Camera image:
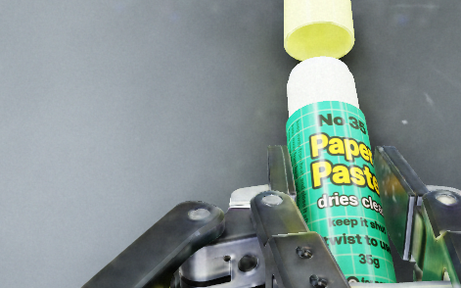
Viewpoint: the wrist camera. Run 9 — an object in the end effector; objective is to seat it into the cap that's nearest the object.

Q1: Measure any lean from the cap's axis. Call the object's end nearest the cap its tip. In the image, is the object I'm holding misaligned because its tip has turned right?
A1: No

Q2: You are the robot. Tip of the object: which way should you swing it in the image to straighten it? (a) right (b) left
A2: a

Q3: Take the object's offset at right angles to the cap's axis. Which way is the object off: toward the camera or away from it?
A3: Toward the camera, 2.0 mm.

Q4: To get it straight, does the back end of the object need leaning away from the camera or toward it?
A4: Away from the camera

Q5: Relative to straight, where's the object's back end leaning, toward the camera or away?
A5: It's leaning toward the camera.
